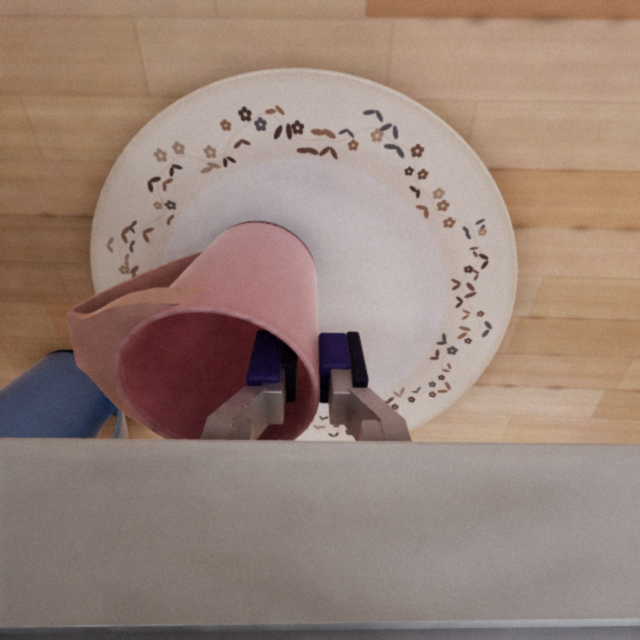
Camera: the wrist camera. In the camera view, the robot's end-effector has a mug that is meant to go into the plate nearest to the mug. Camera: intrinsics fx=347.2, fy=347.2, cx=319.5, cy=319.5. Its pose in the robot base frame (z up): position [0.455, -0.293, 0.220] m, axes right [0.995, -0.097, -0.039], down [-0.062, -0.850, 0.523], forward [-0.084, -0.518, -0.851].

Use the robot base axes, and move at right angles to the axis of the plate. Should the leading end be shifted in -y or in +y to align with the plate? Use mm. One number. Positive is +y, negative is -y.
-35.9
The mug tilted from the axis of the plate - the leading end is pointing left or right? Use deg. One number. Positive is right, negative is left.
-1.4
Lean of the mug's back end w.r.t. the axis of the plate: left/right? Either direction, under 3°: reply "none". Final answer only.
none
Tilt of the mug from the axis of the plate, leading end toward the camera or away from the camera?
toward
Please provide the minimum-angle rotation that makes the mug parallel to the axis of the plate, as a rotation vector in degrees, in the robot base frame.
[-2, -1, 0]
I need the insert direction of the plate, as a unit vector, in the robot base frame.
[0.00, 0.00, -1.00]
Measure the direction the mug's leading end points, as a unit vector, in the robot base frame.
[-0.01, 0.03, -1.00]
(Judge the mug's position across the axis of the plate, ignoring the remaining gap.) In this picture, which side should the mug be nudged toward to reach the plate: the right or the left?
It should be nudged toward the right.
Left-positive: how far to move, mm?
-31.6 mm
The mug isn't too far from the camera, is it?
No, it isn't.
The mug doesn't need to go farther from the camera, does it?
Yes, it does.
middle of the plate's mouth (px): (301, 319)
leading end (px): (262, 273)
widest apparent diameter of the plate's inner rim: 414 px
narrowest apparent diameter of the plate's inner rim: 365 px
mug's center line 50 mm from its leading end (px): (245, 319)
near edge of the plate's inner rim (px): (374, 93)
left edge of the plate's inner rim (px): (98, 263)
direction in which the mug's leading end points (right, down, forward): [0.02, -0.55, 0.83]
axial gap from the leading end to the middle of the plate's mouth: 3.7 mm
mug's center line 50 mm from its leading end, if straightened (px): (243, 316)
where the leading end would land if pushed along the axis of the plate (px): (263, 271)
